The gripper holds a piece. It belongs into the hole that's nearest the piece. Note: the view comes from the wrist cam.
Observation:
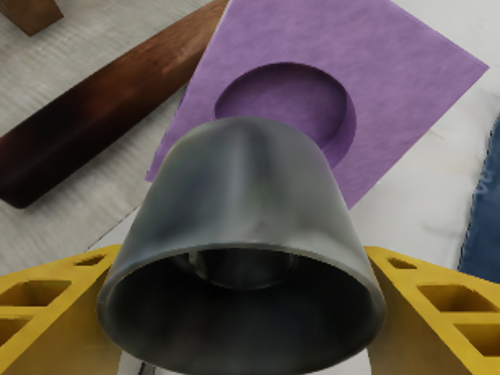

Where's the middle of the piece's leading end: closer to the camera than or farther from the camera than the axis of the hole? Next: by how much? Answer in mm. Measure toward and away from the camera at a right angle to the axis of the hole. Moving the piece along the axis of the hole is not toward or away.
3.9 mm closer
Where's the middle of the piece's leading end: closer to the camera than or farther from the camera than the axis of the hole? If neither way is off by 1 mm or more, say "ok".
Closer
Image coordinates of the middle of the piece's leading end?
(246, 182)
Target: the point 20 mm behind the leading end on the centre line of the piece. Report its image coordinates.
(244, 235)
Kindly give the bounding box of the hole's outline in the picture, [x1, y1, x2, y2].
[210, 62, 356, 186]
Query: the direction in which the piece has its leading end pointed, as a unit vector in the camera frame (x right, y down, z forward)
[0.00, -0.60, 0.80]
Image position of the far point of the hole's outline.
(283, 186)
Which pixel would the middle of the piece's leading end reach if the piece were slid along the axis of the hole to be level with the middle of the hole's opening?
(248, 124)
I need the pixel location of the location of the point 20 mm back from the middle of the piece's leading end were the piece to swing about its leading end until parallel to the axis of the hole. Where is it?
(244, 232)
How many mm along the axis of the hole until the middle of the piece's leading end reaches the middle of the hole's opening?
34.3 mm
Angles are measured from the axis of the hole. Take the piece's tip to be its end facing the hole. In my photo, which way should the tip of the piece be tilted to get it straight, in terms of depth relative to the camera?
Away from the camera
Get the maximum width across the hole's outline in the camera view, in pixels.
147
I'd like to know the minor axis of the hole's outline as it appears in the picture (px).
123
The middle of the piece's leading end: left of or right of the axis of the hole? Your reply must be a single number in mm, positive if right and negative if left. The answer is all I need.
-13.7
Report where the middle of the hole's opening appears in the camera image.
(282, 131)
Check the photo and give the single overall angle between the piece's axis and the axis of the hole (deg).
4
